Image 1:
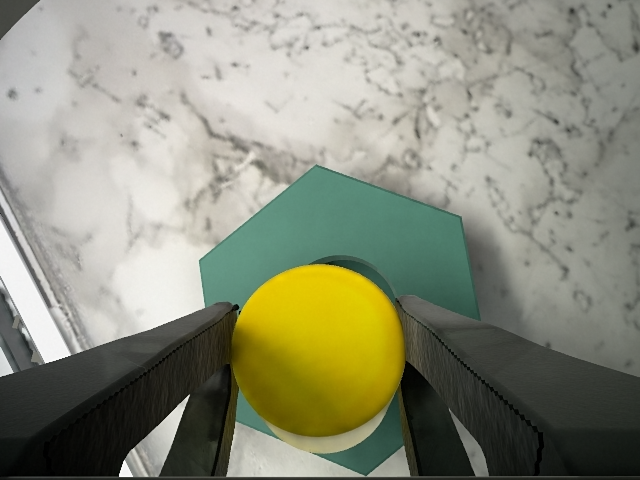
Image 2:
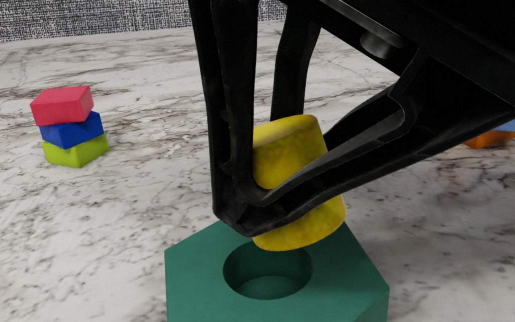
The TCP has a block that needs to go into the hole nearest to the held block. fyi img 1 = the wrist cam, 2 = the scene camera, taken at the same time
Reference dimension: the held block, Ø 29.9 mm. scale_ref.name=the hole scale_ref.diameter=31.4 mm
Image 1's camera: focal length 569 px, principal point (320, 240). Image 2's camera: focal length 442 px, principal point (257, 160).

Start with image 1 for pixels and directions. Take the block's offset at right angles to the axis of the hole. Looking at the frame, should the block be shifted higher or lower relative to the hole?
Higher

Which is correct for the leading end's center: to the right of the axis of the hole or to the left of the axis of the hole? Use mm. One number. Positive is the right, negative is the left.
-2.7

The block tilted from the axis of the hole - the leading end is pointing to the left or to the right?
Left

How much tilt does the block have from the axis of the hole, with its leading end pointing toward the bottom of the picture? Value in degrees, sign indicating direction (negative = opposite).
20

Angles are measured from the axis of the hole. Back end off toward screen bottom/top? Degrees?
Toward screen top, 20°
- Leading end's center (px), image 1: (322, 381)
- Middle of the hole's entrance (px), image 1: (340, 315)
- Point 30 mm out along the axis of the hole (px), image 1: (332, 319)
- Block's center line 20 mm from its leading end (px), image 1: (320, 358)
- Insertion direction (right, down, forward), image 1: [0.09, 0.10, 0.99]
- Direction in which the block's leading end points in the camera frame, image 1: [0.03, 0.43, 0.90]
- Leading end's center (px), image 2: (300, 225)
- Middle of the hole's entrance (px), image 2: (267, 266)
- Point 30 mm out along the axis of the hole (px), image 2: (262, 192)
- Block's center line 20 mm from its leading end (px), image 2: (278, 166)
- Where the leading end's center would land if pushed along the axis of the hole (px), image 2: (301, 282)
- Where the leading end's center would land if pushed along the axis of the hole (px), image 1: (330, 368)
